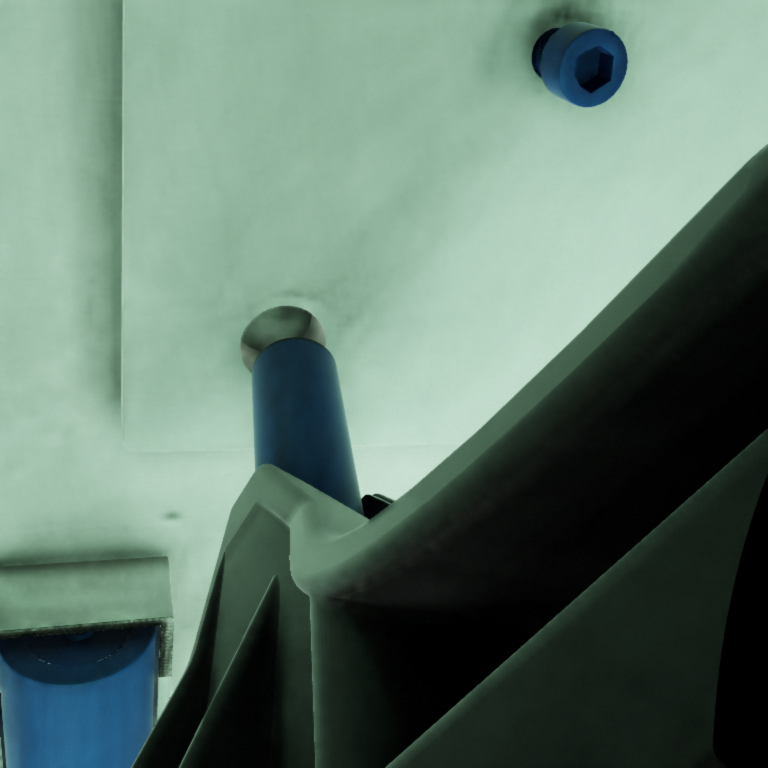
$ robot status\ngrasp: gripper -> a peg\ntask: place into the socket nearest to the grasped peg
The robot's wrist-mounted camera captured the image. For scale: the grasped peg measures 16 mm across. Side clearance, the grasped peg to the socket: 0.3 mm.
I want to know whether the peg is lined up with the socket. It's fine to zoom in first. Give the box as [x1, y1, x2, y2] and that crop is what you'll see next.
[120, 270, 380, 530]
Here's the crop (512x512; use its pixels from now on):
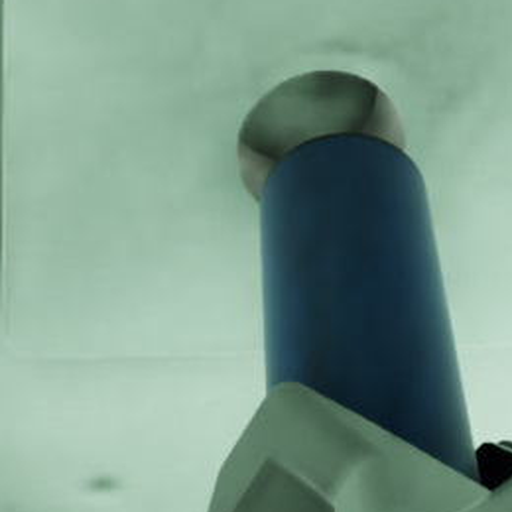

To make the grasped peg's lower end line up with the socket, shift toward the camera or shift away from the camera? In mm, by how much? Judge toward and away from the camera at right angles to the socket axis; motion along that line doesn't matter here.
Toward, 1 mm

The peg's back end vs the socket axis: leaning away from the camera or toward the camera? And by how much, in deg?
Away, 2°

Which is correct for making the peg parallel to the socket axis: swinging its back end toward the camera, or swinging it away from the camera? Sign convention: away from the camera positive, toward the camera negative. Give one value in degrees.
-2

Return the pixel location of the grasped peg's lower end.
[343, 201]

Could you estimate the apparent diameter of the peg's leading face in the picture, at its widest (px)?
168 px

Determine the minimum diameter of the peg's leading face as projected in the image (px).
139 px

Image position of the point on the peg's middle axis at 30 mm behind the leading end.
[366, 404]

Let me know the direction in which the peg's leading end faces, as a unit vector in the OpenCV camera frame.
[-0.14, -0.56, 0.82]

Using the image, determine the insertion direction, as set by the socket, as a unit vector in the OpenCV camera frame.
[-0.27, -0.48, 0.83]

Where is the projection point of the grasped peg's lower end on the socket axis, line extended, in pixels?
[340, 195]

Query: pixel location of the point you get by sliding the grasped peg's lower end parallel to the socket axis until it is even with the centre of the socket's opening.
[325, 154]

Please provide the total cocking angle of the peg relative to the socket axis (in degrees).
8°
